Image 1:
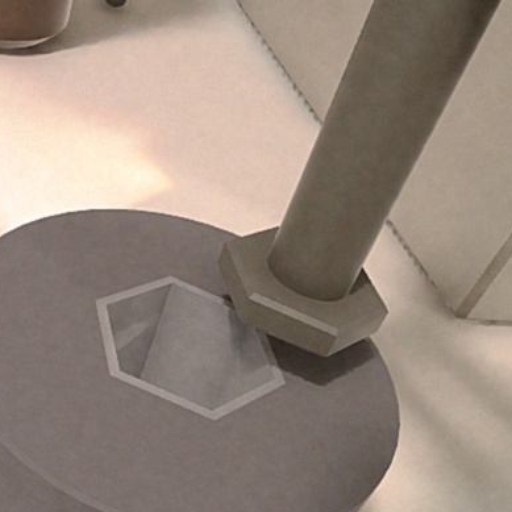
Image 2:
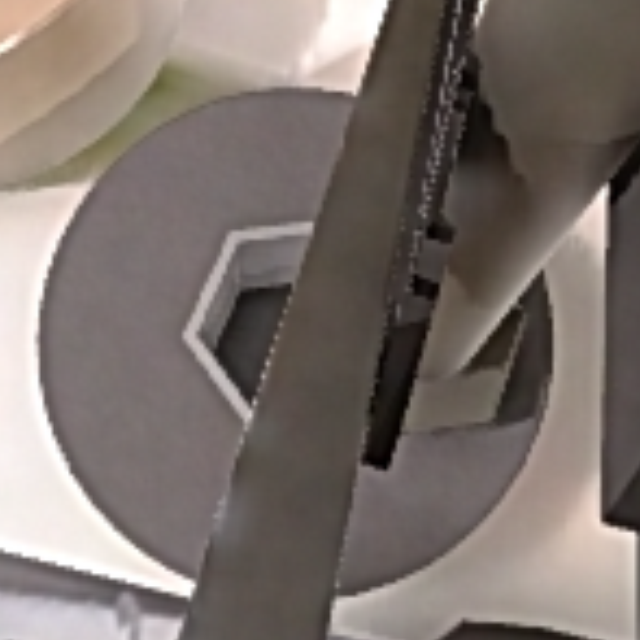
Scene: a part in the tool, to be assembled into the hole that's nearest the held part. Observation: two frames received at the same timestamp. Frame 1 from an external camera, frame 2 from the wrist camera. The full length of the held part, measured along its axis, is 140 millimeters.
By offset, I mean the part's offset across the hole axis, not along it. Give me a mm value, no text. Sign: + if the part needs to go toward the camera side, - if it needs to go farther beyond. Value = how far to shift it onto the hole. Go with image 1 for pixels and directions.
12.1
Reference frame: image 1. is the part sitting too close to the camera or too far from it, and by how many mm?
too far from the camera, 12.1 mm
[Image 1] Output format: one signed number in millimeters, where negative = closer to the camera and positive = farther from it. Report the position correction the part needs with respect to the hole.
-12.1
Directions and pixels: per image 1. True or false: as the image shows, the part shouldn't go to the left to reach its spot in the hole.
False
